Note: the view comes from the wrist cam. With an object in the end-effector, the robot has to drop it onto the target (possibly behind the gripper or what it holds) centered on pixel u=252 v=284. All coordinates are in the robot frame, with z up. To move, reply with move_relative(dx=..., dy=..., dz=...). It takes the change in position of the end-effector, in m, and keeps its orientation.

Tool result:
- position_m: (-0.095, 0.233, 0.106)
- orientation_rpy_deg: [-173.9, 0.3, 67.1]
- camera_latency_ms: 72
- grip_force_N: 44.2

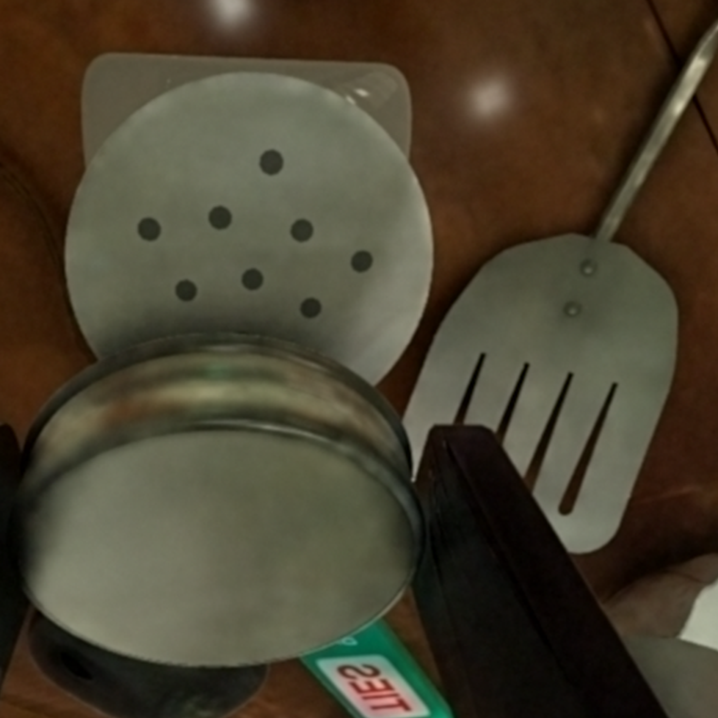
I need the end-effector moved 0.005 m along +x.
move_relative(dx=0.005, dy=0.000, dz=0.000)
